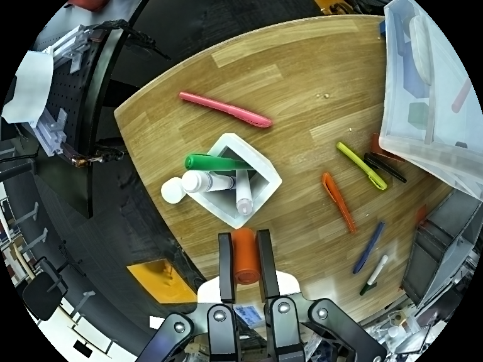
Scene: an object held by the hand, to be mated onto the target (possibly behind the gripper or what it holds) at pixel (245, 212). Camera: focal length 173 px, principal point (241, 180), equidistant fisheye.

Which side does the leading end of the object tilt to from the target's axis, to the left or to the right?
Left
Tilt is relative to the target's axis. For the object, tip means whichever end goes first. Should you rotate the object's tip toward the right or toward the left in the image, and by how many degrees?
Toward the right, 6°
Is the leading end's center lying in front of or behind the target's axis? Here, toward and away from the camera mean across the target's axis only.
Behind
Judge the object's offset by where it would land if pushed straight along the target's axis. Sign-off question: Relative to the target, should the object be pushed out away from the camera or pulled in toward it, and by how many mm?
In toward the camera, 2.3 mm
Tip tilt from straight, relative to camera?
7° toward the camera.
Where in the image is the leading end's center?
(242, 236)
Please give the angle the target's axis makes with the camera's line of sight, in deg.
27 deg
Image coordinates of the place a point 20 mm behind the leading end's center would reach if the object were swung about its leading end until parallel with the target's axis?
(241, 256)
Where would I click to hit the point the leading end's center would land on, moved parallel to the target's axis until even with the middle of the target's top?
(243, 215)
